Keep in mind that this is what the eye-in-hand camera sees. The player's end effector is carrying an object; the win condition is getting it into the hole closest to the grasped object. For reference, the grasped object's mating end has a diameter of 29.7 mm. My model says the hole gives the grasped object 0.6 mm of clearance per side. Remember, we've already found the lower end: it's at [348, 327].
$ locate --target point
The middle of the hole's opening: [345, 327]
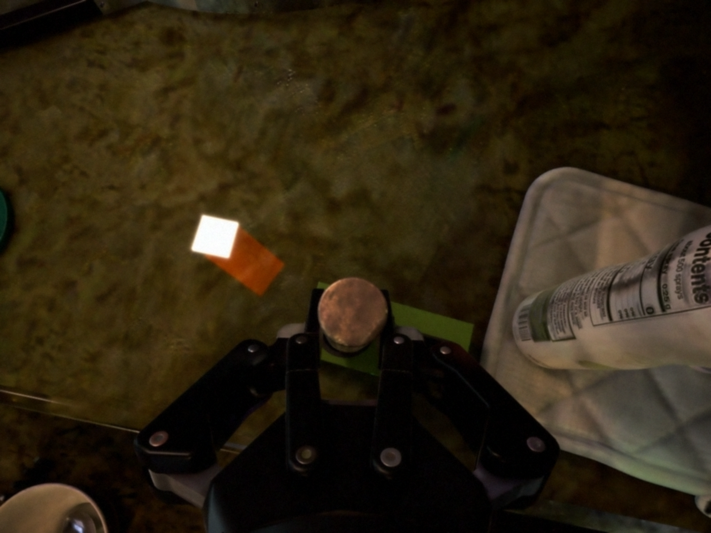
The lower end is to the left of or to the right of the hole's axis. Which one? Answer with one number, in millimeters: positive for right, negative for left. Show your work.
Lower end at [348, 327], hole at [345, 327]
Gap along the axis ≈ 3.0 mm
Pushed straight in, it lands at [348, 327]
Its miss has a component of 3.4 px right
Scale that way ≈ 1.65 px/mm
Offset = 3.4 / 1.65 = 2.1 mm
Final answer: 2.1
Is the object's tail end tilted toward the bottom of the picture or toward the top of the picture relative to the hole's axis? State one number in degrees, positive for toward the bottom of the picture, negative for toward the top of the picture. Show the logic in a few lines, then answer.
Lower end at [348, 327]
50 mm back along its center line: [350, 318]
If it were straight, that would be at [349, 319]
The difference has a component of 0.9 px toward the top of the picture
At about 2.06 px/mm, that's 0.9 / 2.06 = 0.4 mm
Its tail end leans asin(0.4 / 50) = 0° that way
Final answer: 0
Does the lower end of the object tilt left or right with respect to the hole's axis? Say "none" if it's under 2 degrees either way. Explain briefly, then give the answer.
Lower end at [348, 327]
50 mm back along its center line: [350, 318]
If it were straight, that would be at [349, 319]
The difference has a component of 1.6 px right
At about 2.06 px/mm, that's 1.6 / 2.06 = 0.8 mm
Its tail end leans asin(0.8 / 50) = 1° that way, so its lower end points left
Final answer: none
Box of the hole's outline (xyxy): [320, 301, 370, 352]
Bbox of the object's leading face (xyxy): [324, 302, 373, 352]
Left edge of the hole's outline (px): [319, 327]
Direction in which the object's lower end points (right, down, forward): [-0.03, 0.23, 0.97]
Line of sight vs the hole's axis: 5 degrees
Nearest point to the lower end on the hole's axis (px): [345, 326]
